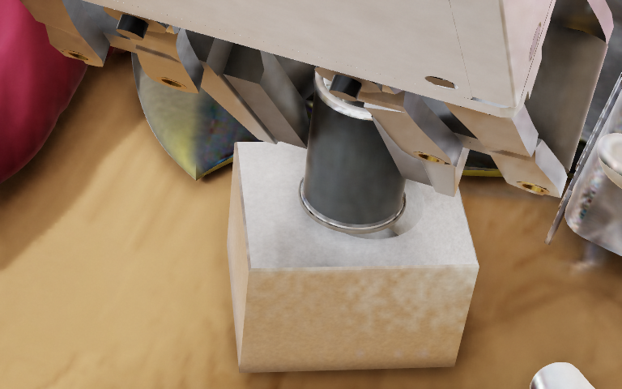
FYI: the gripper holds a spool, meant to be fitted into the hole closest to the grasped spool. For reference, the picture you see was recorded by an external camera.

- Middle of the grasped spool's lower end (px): (352, 197)
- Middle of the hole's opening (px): (368, 198)
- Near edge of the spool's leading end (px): (345, 233)
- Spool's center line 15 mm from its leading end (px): (359, 146)
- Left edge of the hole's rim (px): (312, 189)
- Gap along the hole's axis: 2.6 mm
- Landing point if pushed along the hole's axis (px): (350, 205)

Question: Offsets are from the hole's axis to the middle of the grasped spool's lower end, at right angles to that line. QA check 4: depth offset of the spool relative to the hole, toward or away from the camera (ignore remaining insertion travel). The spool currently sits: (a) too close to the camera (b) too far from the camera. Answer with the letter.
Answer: a

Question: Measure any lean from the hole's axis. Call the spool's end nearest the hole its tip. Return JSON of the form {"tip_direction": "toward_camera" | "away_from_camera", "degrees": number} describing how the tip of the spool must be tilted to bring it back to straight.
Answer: {"tip_direction": "away_from_camera", "degrees": 3}

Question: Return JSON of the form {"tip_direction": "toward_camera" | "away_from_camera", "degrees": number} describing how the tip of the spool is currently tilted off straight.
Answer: {"tip_direction": "toward_camera", "degrees": 3}
